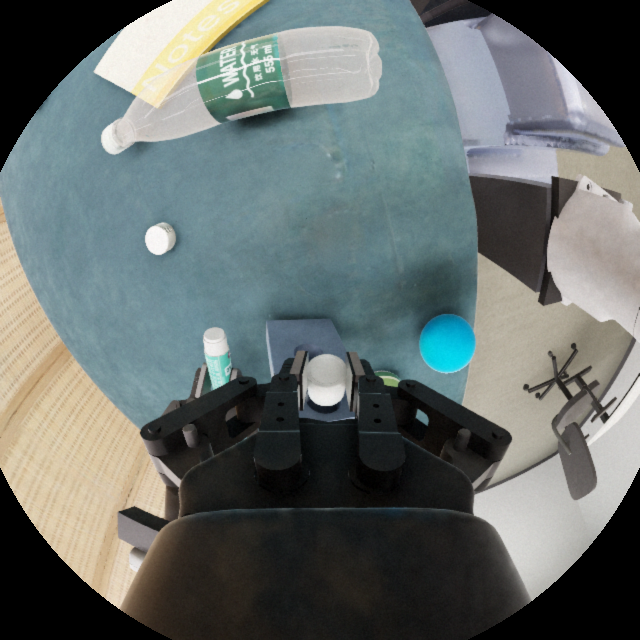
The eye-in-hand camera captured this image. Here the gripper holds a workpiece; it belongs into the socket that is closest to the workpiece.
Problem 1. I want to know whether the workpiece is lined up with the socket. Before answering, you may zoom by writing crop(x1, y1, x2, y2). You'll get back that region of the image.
crop(280, 330, 380, 430)
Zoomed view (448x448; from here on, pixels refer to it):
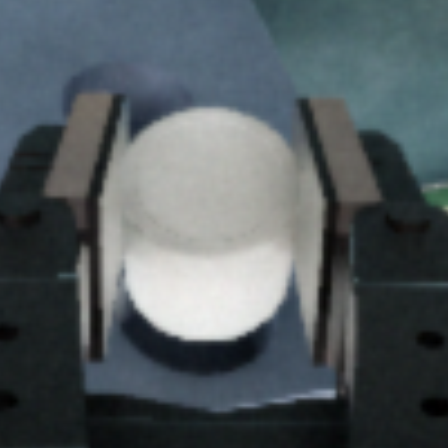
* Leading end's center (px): x=207, y=268
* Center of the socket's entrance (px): x=196, y=308
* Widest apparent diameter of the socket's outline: 163 px
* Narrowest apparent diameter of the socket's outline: 124 px
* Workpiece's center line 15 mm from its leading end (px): x=208, y=217
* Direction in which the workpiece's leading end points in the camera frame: [0.01, 0.72, 0.69]
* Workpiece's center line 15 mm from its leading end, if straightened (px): x=222, y=202
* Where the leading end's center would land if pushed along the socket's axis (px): x=198, y=306
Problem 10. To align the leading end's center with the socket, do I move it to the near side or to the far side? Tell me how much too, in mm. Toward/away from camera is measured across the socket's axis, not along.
Near side, 0.6 mm
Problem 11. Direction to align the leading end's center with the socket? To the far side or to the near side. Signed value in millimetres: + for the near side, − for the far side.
0.6
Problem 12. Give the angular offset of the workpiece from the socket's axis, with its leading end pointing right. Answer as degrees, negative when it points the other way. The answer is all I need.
6
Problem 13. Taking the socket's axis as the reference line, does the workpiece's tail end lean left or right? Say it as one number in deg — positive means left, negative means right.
6
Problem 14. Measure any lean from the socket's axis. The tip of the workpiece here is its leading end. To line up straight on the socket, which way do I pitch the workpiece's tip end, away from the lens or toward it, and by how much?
Toward the lens, 12°
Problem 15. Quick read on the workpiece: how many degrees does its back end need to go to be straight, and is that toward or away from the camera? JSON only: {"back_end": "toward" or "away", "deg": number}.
{"back_end": "away", "deg": 12}
